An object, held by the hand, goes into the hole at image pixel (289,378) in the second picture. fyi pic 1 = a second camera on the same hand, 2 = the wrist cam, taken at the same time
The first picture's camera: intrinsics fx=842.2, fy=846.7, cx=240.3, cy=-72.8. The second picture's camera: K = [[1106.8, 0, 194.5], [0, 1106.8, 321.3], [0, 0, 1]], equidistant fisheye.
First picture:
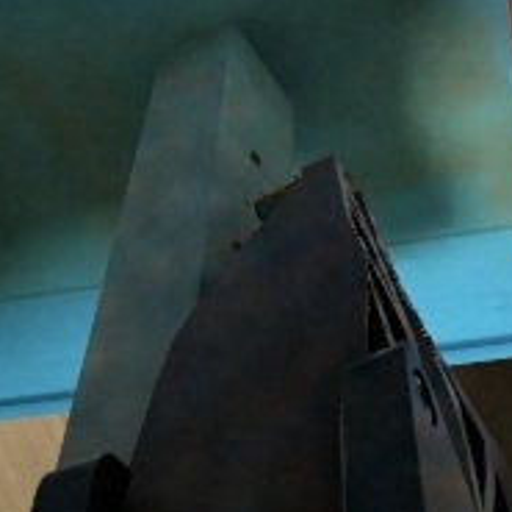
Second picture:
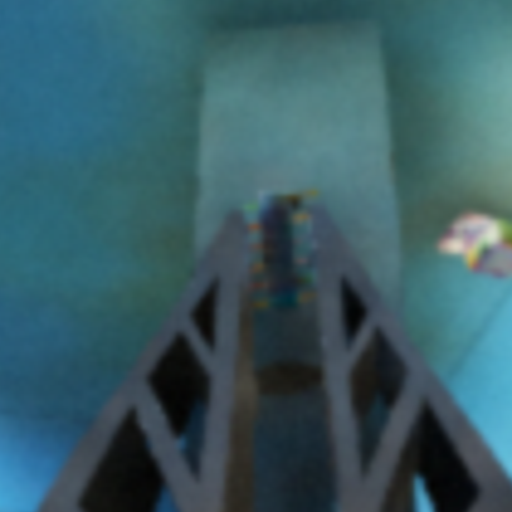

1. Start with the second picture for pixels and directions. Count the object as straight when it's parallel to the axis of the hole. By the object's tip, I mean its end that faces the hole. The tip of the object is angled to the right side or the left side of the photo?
It is angled to the left side.
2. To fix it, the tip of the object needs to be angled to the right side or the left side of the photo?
It needs to be angled to the right side.
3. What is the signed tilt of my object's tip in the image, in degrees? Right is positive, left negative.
-5°
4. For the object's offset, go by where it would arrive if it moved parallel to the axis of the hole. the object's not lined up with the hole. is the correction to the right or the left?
to the left
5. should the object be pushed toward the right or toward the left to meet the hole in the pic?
toward the left
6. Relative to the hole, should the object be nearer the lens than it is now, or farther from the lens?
Nearer
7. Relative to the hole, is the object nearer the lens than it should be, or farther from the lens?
Farther
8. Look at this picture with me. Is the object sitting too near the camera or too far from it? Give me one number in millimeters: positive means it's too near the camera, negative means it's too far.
-9 mm
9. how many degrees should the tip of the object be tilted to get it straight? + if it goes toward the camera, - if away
-7°
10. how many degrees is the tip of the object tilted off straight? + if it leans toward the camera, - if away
+7°
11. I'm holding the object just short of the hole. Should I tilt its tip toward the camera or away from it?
Away from the camera.
